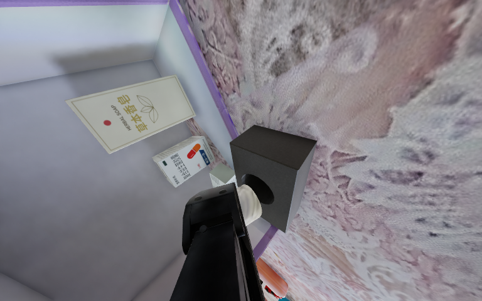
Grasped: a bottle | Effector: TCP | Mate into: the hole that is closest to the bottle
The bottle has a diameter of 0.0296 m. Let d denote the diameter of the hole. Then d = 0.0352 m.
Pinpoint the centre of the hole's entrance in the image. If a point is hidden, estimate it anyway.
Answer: (256, 189)

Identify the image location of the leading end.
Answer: (252, 199)

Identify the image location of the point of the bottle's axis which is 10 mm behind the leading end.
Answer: (243, 204)

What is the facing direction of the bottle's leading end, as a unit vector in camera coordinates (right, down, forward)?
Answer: [0.86, -0.34, 0.38]

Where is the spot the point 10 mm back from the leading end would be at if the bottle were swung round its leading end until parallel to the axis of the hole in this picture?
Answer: (246, 207)

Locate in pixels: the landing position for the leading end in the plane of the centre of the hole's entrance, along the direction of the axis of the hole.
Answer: (258, 192)

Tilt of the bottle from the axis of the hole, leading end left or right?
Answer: right

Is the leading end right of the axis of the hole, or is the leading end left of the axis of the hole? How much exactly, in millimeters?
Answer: 2.7 mm right

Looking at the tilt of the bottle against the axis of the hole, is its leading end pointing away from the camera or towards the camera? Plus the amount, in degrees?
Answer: 6.4° towards

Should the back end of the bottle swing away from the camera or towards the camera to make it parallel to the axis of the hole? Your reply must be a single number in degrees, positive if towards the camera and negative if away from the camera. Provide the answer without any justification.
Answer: +6.4

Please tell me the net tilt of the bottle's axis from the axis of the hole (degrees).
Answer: 20.7
